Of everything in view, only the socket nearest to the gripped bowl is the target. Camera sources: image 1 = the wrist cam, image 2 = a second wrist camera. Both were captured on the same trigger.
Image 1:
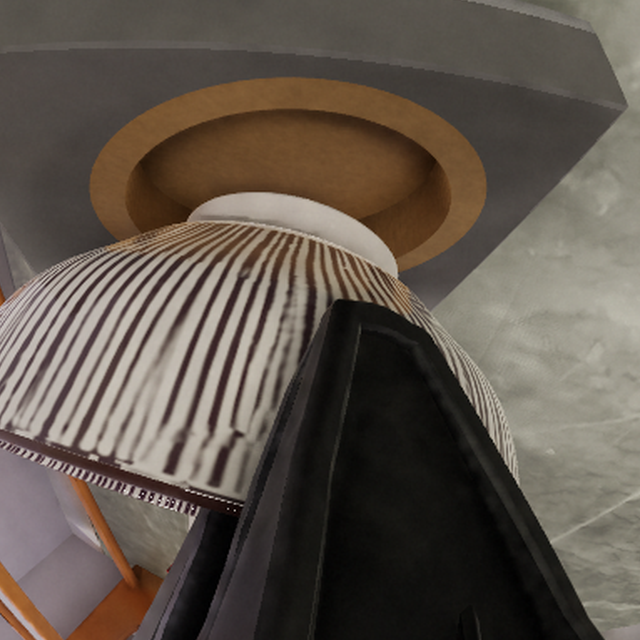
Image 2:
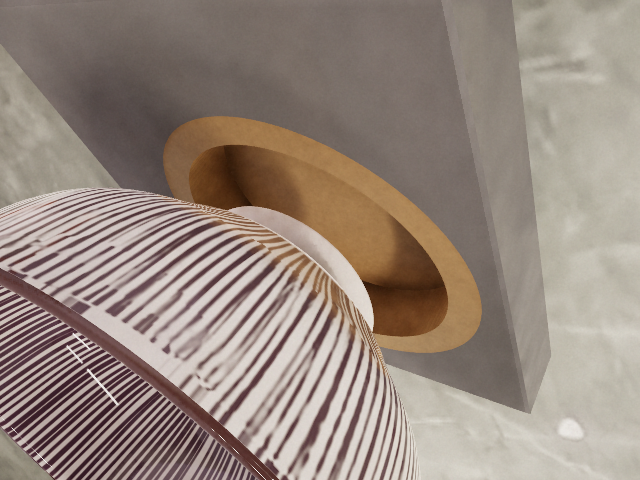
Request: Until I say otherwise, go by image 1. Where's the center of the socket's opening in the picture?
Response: (288, 215)
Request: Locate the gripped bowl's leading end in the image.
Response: (290, 257)
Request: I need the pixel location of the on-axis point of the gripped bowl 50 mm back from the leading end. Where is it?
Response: (230, 473)
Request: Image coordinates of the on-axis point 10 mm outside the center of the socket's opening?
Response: (288, 253)
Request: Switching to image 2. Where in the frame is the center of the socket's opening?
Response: (310, 252)
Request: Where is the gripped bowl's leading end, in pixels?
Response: (288, 284)
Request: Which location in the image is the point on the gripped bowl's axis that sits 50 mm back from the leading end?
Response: (156, 442)
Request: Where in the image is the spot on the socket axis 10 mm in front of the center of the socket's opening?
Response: (291, 282)
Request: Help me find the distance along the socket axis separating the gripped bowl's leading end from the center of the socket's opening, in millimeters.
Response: 10.4 mm
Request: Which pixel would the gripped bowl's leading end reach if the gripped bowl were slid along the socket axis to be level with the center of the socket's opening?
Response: (308, 253)
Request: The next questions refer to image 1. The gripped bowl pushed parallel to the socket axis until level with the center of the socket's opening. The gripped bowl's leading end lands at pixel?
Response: (290, 217)
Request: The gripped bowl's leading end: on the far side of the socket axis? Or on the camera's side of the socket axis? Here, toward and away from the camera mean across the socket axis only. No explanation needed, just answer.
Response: far side
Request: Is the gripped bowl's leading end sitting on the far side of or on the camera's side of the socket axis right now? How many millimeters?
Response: far side, 1.1 mm
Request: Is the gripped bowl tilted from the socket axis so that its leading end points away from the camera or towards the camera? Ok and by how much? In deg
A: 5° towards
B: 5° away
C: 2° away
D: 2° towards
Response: B
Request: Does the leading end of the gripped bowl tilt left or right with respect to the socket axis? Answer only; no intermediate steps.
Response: right
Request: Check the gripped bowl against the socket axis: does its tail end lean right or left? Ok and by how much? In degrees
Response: left, 13°
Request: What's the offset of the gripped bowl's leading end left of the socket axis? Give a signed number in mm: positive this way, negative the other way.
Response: -0.4
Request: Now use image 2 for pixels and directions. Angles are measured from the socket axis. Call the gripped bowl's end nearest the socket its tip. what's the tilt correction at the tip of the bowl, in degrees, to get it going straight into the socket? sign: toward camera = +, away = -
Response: +12°
